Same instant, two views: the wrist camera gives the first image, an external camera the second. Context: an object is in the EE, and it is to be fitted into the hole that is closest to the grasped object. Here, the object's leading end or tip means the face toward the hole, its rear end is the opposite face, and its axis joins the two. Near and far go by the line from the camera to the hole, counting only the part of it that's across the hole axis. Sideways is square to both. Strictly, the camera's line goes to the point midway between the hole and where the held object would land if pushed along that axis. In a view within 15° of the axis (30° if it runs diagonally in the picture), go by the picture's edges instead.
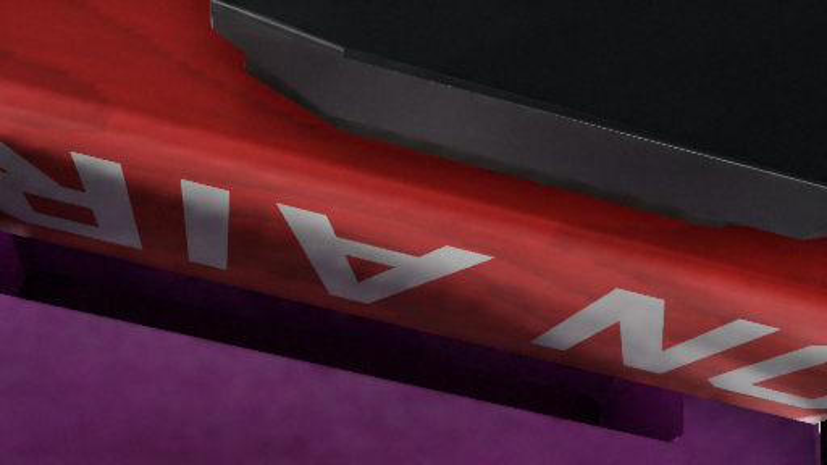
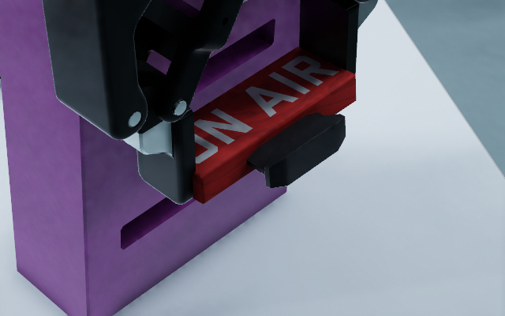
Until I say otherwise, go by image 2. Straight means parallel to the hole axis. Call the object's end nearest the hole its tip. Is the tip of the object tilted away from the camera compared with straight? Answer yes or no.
yes
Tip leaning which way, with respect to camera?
Away from the camera.
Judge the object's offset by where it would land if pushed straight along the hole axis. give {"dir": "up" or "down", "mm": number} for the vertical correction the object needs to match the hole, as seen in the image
{"dir": "up", "mm": 2.9}
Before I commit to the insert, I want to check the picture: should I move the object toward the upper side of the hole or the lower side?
Move it toward the upper side in the picture.
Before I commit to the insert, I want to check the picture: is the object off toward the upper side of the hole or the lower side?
It's off toward the lower side in the picture.
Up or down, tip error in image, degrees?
Down 5.7°
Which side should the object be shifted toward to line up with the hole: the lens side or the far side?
the far side
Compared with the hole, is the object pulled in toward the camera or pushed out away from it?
Pulled in
